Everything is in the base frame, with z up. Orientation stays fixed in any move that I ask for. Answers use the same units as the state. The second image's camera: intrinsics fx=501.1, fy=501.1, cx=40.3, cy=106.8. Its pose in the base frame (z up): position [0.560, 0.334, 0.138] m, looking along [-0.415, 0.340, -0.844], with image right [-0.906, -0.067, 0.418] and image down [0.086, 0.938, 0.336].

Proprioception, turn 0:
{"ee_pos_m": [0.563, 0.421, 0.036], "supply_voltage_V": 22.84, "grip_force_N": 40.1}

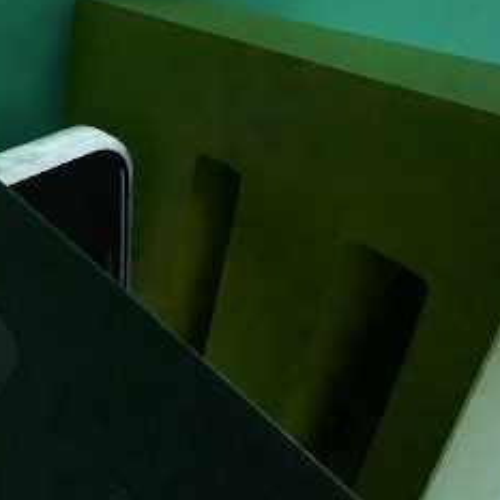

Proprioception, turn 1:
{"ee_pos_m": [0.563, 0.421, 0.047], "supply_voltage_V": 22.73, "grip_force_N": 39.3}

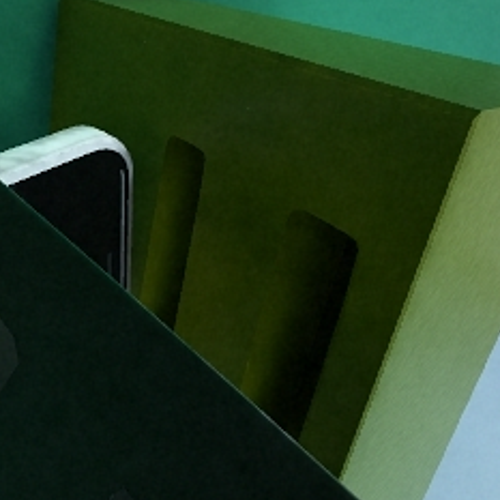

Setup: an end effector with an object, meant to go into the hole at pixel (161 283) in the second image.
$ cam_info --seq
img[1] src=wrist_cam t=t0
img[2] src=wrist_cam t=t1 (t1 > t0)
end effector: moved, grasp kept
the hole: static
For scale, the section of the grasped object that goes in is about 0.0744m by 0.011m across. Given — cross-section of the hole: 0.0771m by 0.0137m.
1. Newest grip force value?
39.3 N
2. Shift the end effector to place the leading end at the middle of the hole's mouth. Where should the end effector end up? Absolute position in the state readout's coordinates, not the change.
[0.557, 0.426, 0.058]
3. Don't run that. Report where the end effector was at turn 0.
[0.563, 0.421, 0.036]
